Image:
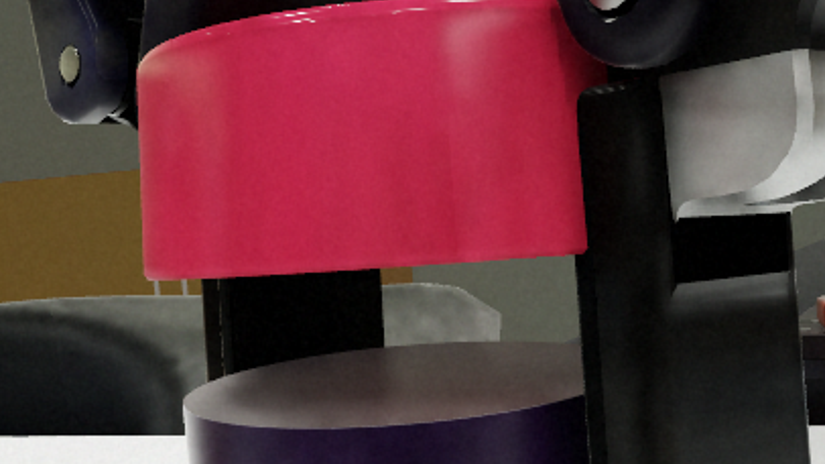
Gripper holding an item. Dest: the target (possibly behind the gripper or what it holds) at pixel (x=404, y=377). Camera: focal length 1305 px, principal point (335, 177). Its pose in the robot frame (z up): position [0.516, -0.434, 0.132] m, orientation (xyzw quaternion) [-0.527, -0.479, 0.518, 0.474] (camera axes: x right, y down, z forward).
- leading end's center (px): (414, 261)
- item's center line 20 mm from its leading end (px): (399, 51)
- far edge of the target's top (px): (403, 345)
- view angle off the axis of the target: 80 deg
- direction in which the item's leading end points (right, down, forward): [0.07, 1.00, -0.06]
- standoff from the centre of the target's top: 10.9 mm
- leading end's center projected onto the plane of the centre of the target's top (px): (425, 376)
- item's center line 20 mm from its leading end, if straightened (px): (395, 50)
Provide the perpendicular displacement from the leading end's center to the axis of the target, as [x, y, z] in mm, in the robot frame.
[-0.3, -1.9, 0.0]
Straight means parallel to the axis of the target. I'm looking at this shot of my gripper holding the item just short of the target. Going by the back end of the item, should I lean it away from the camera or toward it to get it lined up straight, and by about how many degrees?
Toward the camera, 4°
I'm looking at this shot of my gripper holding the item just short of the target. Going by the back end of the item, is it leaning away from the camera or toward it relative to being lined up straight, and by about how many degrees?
Away from the camera, 4°
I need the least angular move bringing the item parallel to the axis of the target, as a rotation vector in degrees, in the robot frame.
[1, 4, 0]
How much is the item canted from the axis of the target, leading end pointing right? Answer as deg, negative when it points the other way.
-1
